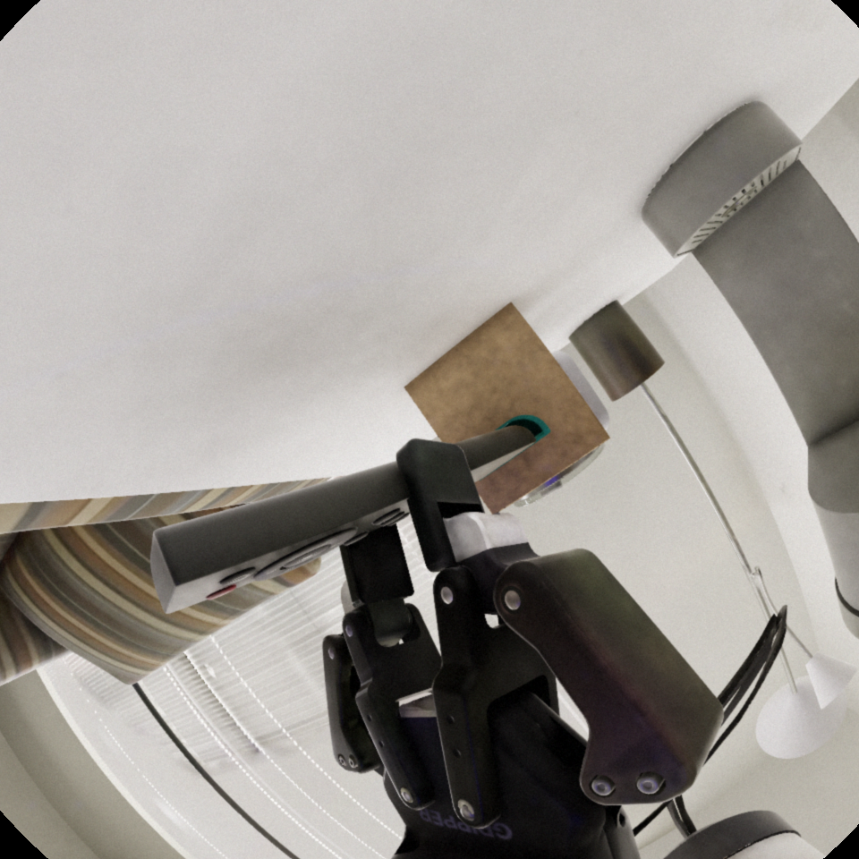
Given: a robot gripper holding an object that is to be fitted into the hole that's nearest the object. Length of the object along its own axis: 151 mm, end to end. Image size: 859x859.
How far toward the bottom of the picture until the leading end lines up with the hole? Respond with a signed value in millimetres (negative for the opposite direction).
-1
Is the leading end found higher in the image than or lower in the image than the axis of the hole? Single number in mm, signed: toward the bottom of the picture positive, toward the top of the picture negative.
1
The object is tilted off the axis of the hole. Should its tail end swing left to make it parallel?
No
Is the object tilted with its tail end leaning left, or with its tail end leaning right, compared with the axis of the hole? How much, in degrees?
Left, 18 degrees
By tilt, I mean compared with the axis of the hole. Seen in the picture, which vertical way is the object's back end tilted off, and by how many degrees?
Down, 3°
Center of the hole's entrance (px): (505, 443)
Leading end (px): (500, 448)
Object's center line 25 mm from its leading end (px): (472, 460)
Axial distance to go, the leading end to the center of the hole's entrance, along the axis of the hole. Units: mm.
Unclear when looking along the axis: roughly 8 to 29 mm. A look from the side would settle it.
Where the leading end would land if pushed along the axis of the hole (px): (504, 445)
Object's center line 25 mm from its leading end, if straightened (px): (490, 458)
